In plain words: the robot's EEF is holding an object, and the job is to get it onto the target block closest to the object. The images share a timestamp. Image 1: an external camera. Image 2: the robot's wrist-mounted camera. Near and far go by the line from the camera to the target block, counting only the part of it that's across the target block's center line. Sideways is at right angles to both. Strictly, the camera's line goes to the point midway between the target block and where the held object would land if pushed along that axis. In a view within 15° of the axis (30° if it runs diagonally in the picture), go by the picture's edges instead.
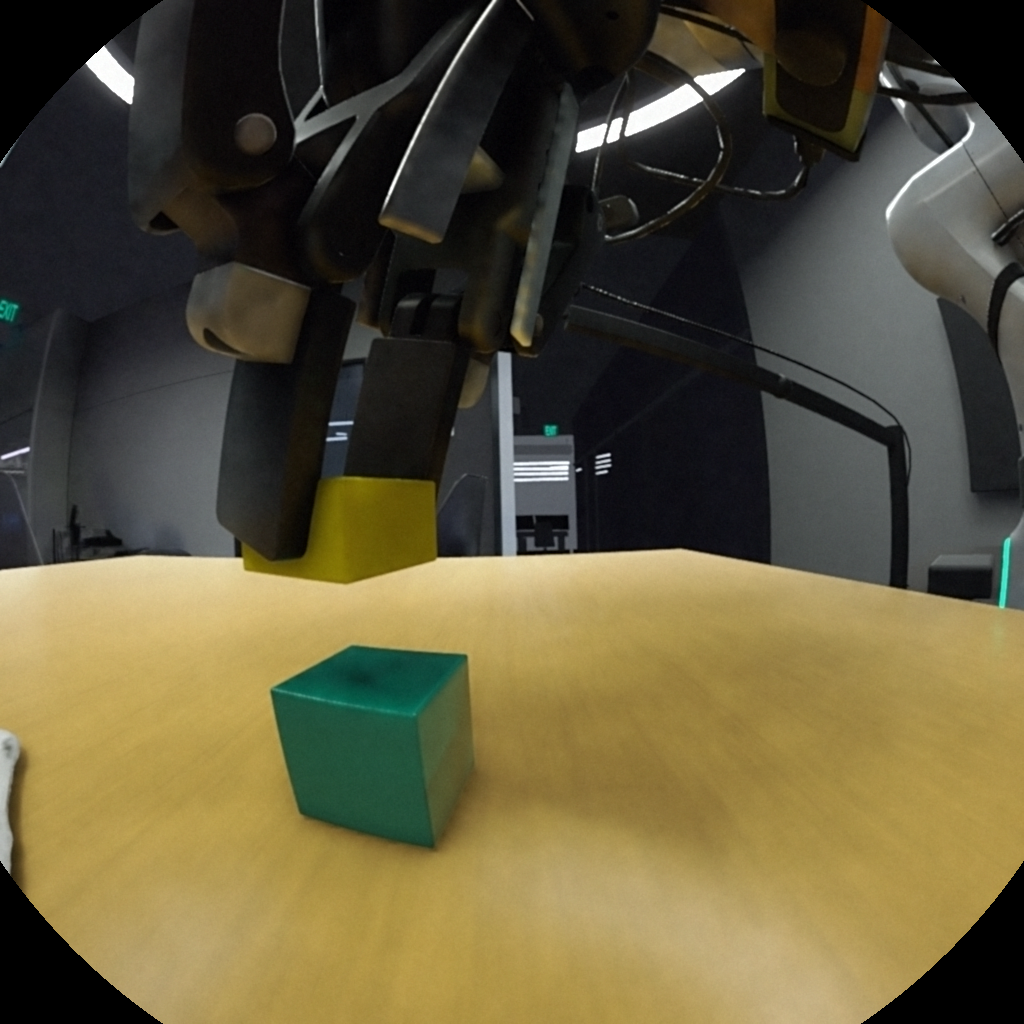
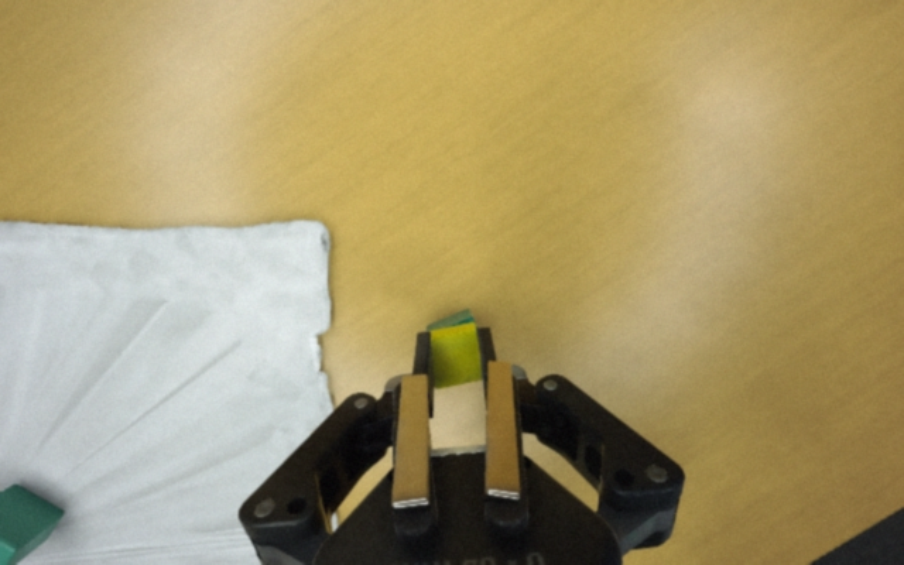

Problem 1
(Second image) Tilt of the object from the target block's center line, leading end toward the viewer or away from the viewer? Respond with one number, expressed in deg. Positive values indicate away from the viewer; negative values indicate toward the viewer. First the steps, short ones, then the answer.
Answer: If it were straight, the object would be seen about 17° from end-on
It's seen about 18° from end-on
Its tail end leans 18 - 17 = 1° away from the viewer, so its leading end points toward the viewer
So: -1

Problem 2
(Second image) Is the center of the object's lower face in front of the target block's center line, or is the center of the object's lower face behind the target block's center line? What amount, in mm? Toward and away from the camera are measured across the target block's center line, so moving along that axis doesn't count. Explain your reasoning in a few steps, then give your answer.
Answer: The second image: leading end at (455, 350), target block at (458, 348)
The first image: leading end at (340, 567), target block at (375, 671)
Let g be the gap along the axis, d the offset away from the second image's camera, and s the offset to the right in the second image
s ≈ -1.8 mm
In the second image it looks 0.8 mm out along the axis: 0.29 g + 0.96 d + 0.01 s = 0.8
In the first image it looks 18.8 mm out along the axis: 0.94 g - 0.23 d + 0.25 s = 18.8
Solving: g = 19.3 mm, d = -5.0 mm
So: 5.0 mm in front

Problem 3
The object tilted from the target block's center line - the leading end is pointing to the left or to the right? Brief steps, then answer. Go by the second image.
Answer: Leading end at (455, 350)
10 mm back along its center line: (455, 356)
If it were straight, that would be at (456, 356)
The difference has a component of 0.7 px to the left
At about 2.0 px/mm, that's 0.7 / 2.0 = 0.4 mm
Its tail end leans asin(0.4 / 10) = 2° that way, so its leading end points to the right
So: Right

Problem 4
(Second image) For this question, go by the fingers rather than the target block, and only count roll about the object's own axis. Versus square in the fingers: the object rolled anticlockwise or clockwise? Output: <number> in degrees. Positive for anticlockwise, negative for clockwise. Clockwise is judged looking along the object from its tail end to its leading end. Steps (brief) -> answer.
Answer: Across its leading end, its midline runs from (431, 355) to (479, 345)
Square in the fingers, that would run from (430, 352) to (479, 347)
So it's rolled about 6° anticlockwise
So: 6

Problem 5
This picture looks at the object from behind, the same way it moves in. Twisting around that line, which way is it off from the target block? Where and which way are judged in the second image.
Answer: Clockwise.

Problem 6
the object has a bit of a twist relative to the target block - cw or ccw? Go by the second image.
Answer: cw
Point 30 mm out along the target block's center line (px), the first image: (365, 505)
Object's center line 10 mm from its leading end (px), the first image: (338, 510)
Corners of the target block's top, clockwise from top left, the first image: (266, 688), (351, 643), (469, 652), (416, 715)
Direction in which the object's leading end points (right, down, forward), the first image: [0.02, 1.00, 0.03]
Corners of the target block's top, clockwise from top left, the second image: (424, 336), (472, 316), (491, 359), (443, 379)
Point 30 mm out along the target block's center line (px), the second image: (461, 365)
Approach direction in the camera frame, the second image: [-0.04, -0.13, 0.99]
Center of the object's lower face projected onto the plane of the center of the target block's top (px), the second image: (453, 340)
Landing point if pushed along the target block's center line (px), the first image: (349, 669)
